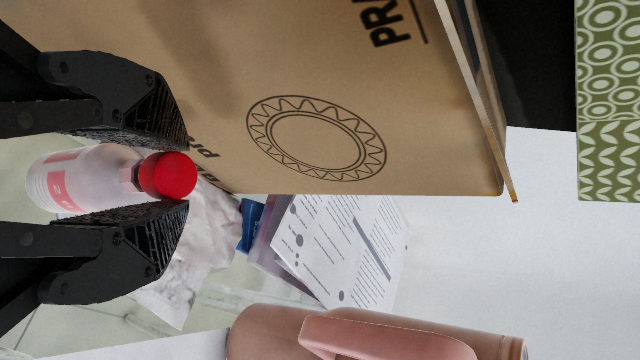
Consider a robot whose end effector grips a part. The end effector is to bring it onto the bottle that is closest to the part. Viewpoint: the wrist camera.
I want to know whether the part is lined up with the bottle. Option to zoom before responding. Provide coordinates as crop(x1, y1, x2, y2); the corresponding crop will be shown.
crop(80, 130, 180, 230)
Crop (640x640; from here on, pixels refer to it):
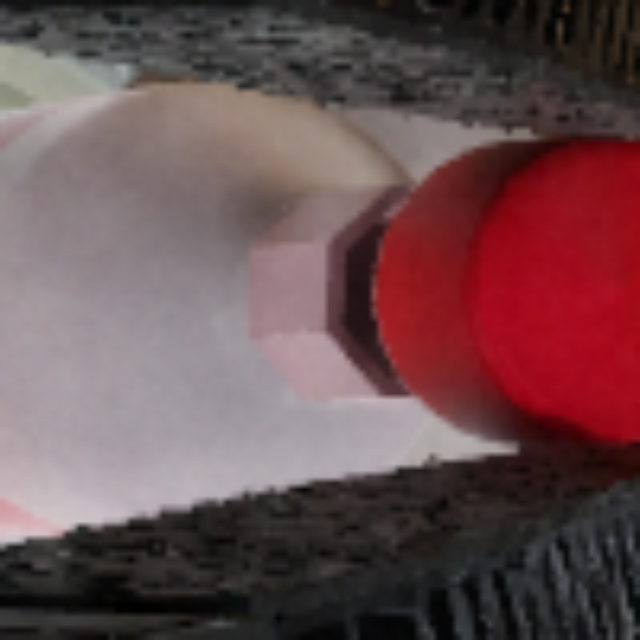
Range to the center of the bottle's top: 22.3 cm
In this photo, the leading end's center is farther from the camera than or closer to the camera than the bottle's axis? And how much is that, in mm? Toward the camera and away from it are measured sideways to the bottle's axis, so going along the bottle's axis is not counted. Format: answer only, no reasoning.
3.2 mm closer
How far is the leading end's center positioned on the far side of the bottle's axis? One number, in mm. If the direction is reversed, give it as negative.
-3.2
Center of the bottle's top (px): [429, 293]
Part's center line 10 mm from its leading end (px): [586, 291]
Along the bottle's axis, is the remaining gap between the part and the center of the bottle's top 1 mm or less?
No
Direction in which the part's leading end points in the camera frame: [-0.77, 0.01, 0.63]
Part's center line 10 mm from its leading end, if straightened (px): [598, 288]
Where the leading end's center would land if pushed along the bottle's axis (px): [394, 301]
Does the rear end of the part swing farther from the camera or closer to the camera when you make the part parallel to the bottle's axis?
Farther
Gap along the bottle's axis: 17.1 mm
